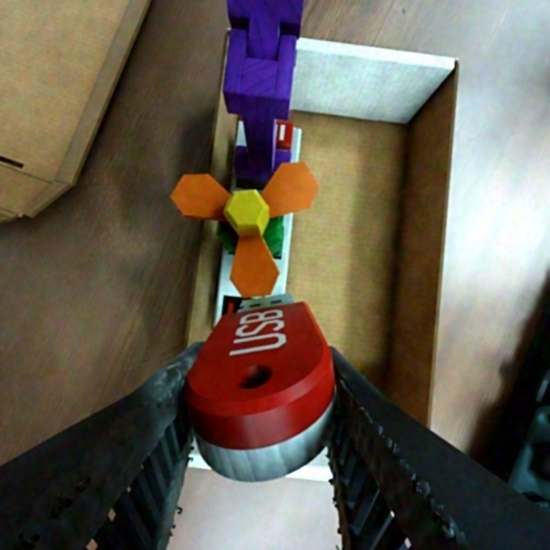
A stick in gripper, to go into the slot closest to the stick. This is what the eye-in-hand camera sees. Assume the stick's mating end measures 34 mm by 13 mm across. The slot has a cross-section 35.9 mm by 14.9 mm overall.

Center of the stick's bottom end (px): (268, 304)
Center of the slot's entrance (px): (248, 311)
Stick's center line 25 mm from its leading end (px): (267, 317)
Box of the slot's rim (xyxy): [223, 297, 274, 325]
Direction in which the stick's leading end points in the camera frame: [-0.01, -0.17, 0.98]

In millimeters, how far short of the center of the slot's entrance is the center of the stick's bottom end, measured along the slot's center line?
Can't tell exactly when looking along the axis: probably 16 to 35 mm. A side view would help.
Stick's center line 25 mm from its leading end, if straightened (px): (267, 308)
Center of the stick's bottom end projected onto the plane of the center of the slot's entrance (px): (268, 302)
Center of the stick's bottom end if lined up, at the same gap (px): (245, 315)

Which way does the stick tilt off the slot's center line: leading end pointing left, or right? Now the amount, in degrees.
1° right

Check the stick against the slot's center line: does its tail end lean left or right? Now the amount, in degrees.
1° left

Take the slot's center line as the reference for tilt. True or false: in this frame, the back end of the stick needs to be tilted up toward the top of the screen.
True

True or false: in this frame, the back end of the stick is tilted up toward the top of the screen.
False

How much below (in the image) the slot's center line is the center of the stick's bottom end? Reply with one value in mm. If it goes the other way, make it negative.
-7

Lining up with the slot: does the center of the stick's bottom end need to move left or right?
Left

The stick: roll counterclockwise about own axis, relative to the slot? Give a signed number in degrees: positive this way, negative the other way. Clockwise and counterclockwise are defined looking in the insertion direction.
+16

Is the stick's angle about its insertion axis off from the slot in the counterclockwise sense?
Yes.

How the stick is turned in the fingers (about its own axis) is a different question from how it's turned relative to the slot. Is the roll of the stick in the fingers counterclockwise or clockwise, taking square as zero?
Counterclockwise
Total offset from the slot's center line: 17 mm
